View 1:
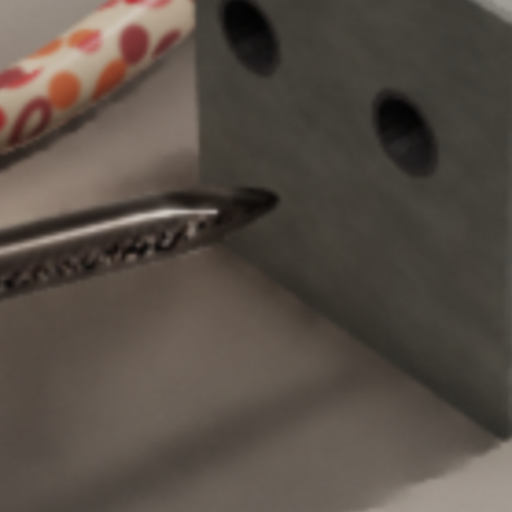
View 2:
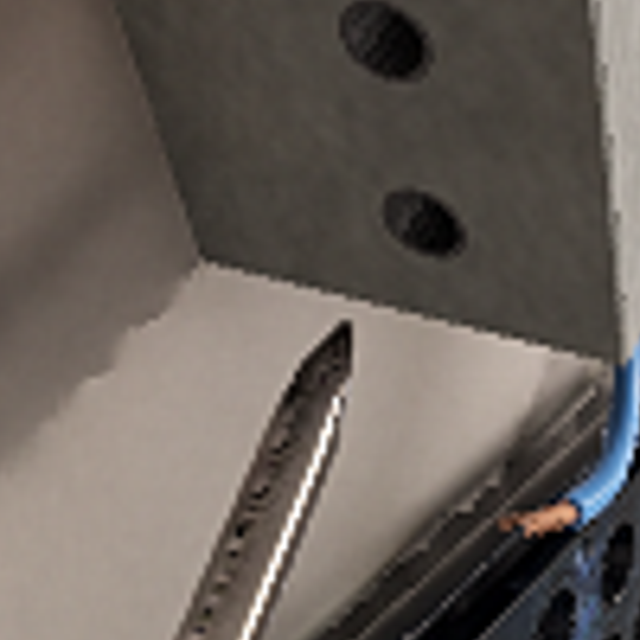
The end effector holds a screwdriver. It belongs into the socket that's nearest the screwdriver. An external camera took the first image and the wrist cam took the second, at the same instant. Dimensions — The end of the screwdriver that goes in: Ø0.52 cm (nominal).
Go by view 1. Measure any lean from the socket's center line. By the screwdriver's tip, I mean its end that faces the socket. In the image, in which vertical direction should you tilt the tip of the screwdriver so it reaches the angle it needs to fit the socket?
Up
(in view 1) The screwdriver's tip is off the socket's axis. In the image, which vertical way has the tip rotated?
Down
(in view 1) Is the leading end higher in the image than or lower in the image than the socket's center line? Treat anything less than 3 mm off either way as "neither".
neither
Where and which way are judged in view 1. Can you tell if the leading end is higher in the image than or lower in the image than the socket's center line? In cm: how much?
0.06 cm higher
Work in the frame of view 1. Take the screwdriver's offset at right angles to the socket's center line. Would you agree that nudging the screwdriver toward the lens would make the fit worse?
No
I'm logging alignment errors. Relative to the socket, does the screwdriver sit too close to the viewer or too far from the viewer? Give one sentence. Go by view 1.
It sits too far from the viewer.
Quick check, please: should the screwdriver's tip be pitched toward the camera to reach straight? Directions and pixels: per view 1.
Yes
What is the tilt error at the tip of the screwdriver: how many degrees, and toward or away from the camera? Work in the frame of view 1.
5° away from the camera
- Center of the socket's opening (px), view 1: (404, 133)
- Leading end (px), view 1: (273, 199)
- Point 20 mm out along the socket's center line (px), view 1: (208, 245)
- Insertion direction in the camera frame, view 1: [0.73, -0.40, 0.56]
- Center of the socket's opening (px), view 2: (423, 224)
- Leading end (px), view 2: (347, 327)
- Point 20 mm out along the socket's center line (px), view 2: (306, 408)
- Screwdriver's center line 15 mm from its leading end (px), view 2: (287, 473)
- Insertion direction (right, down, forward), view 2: [0.49, -0.71, 0.51]
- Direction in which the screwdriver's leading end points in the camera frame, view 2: [0.32, -0.67, 0.67]
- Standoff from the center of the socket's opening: 1.27 cm
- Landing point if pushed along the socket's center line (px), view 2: (419, 215)
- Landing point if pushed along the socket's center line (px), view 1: (396, 130)
